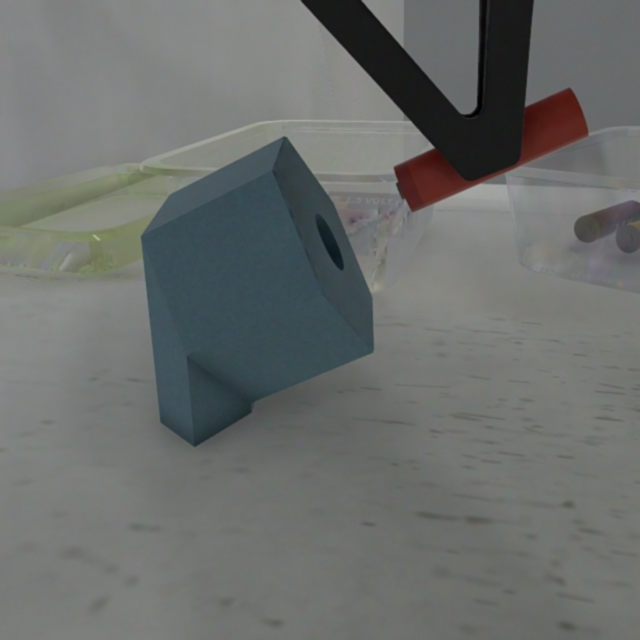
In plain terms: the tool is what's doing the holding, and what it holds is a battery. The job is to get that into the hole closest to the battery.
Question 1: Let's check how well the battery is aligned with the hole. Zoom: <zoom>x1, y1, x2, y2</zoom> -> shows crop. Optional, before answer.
<zoom>260, 70, 600, 410</zoom>
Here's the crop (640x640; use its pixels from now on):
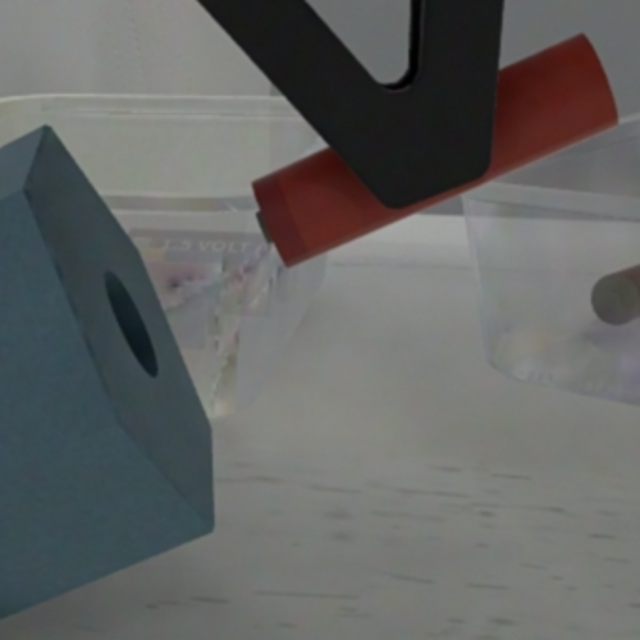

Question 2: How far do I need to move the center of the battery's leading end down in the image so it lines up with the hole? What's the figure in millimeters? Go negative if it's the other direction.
4.5

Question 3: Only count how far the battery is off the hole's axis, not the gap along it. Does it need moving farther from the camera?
No.

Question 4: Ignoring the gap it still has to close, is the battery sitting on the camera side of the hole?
No

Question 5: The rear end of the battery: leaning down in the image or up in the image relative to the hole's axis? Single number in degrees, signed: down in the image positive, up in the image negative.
1

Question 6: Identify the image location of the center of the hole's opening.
(131,323)

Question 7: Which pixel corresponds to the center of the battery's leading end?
(262,228)

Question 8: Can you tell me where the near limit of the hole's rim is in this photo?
(120,329)

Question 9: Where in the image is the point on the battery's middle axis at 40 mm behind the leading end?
(531,109)

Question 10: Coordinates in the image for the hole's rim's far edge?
(141,318)

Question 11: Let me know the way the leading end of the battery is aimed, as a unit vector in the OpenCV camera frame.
[-0.90, 0.37, 0.24]

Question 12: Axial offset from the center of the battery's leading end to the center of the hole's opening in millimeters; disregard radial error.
22.8 mm

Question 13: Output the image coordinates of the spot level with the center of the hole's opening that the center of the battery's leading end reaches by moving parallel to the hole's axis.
(121,294)

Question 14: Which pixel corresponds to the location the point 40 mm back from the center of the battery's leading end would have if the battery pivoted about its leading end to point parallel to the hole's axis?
(529,103)

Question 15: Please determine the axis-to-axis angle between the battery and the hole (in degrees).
1°
